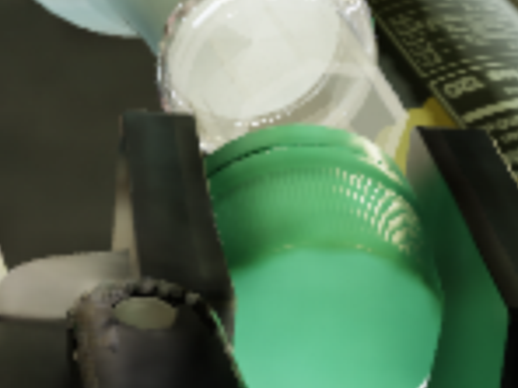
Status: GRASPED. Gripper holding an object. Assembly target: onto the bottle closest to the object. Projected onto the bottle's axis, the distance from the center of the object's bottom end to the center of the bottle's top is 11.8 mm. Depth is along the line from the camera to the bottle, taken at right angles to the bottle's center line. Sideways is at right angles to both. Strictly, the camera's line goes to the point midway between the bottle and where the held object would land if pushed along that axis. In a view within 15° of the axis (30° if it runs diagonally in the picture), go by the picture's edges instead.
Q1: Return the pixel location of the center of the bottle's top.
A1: (316, 140)

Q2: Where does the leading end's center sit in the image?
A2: (291, 221)

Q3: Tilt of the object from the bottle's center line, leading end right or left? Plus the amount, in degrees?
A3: Right, 12 degrees

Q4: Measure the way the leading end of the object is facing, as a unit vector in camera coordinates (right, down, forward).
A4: [0.02, -0.50, 0.86]

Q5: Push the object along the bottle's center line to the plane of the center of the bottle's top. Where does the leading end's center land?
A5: (255, 157)
